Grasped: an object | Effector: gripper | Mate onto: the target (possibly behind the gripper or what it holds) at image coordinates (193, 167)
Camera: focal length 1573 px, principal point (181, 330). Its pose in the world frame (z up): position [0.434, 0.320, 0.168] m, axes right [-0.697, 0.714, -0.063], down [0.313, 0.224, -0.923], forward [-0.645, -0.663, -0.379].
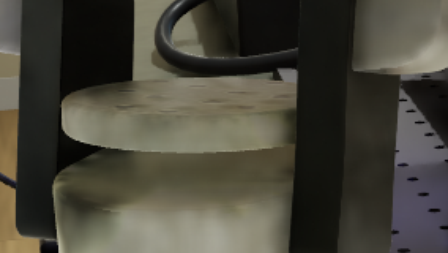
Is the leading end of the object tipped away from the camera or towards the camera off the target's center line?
towards
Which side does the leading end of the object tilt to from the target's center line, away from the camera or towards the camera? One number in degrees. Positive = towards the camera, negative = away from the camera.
6
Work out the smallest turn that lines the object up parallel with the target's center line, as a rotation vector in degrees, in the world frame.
[-2, 6, 0]
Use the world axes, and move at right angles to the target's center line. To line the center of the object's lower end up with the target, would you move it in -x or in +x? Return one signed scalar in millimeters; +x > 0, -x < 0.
2
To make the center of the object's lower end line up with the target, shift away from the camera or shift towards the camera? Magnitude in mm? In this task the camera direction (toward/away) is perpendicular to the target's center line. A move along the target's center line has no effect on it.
2 mm towards
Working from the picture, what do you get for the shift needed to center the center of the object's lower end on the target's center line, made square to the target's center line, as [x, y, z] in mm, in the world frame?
[2.0, 0.6, 0.0]
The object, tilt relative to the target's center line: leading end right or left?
left
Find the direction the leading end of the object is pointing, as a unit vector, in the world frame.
[0.10, 0.03, -0.99]
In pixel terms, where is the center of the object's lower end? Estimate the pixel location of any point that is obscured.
(197, 129)
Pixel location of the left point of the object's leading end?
(61, 131)
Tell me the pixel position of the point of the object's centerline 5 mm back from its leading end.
(196, 94)
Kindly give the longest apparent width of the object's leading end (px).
270
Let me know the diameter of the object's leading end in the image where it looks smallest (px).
45
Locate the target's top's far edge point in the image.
(191, 130)
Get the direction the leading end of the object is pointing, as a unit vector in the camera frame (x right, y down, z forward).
[0.01, 0.96, 0.29]
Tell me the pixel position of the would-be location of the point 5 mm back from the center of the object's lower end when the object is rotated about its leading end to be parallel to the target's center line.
(195, 95)
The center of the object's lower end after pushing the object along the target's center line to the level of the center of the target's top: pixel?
(199, 163)
